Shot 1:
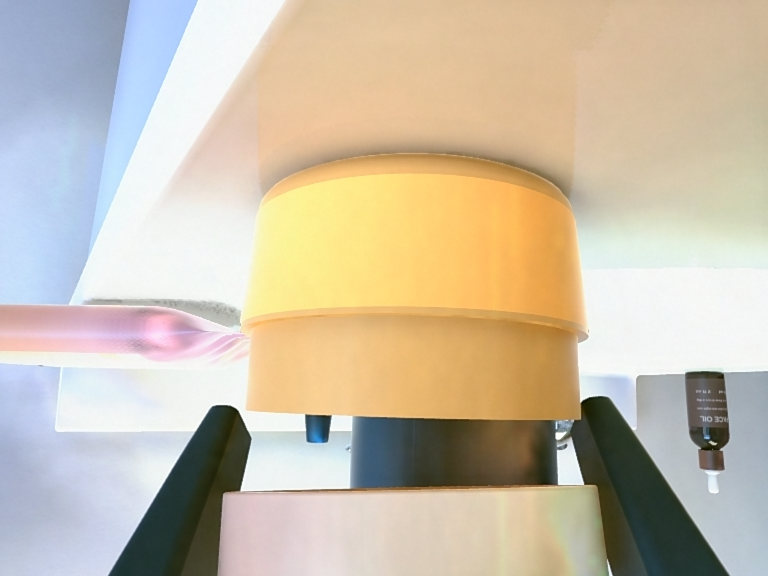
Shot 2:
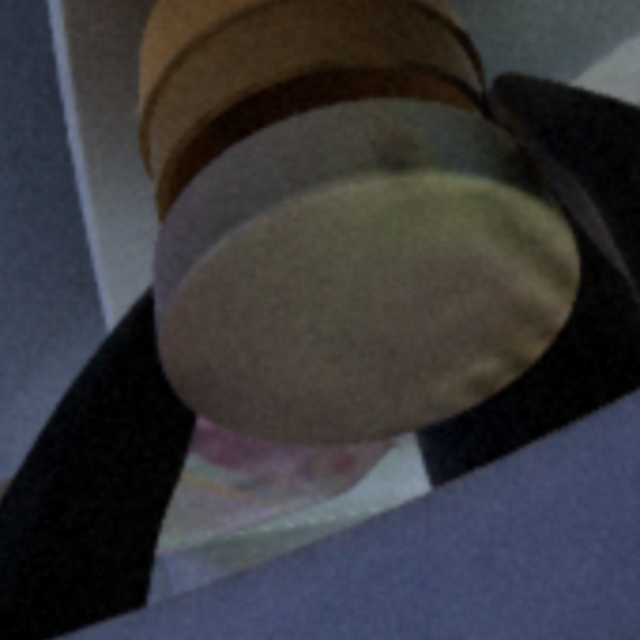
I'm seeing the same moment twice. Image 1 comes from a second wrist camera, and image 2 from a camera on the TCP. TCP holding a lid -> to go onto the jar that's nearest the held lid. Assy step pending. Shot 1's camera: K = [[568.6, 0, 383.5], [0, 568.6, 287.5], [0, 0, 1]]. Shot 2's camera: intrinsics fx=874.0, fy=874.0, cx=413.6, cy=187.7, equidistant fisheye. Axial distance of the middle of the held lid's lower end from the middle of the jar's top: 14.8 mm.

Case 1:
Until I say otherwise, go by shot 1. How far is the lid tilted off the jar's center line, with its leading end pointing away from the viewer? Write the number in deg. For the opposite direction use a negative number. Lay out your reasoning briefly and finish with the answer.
Leading end at (408, 488)
10 mm back along its center line: (409, 542)
If it were straight, that would be at (407, 541)
The difference has a component of 1.6 px toward the viewer
At about 1.2 px/mm, that's 1.6 / 1.2 = 1.3 mm
Its back end leans asin(1.3 / 10) = 7° that way, so its leading end points away from the viewer
Answer: 7
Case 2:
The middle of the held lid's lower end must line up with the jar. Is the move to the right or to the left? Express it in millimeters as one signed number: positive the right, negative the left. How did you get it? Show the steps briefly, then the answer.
Leading end at (408, 488), jar at (410, 413)
Gap along the axis ≈ 14.8 mm
Pushed straight on, it lands at (409, 413)
Its miss has a component of 1.0 px to the left
Scale that way ≈ 4.88 px/mm
Offset = 1.0 / 4.88 = 0.2 mm
Answer: 0.2
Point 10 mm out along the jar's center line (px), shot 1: (409, 465)
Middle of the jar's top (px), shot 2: (332, 188)
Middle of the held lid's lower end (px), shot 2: (356, 260)
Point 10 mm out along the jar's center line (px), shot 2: (344, 231)
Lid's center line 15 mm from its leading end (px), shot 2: (375, 325)
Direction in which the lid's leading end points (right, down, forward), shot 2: [-0.25, -0.68, 0.69]
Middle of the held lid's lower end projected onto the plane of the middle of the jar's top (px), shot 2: (338, 196)
